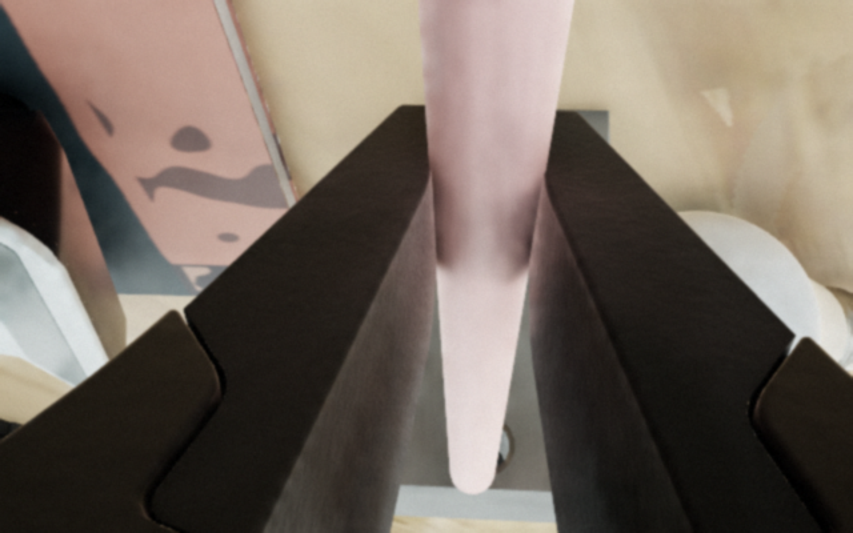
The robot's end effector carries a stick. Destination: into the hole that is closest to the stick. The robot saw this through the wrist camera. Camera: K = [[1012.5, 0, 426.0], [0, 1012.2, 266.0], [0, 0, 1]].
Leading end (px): (472, 473)
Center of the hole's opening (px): (483, 445)
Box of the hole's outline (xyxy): [457, 420, 508, 470]
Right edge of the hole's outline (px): (509, 445)
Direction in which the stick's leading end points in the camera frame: [0.03, 0.39, 0.92]
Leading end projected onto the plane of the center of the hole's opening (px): (472, 481)
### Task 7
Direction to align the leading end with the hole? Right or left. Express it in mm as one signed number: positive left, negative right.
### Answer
-2
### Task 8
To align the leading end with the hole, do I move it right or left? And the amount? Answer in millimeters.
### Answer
Right, 2 mm
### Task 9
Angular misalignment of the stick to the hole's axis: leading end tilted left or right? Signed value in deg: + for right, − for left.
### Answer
0
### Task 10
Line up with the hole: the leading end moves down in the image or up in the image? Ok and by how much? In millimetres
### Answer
Up, 7 mm
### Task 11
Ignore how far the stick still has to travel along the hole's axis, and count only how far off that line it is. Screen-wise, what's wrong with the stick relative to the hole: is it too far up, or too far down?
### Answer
It's too far down on the screen.
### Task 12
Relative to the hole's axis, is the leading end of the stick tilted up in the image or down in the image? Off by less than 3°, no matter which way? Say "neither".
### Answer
neither
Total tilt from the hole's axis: 0°
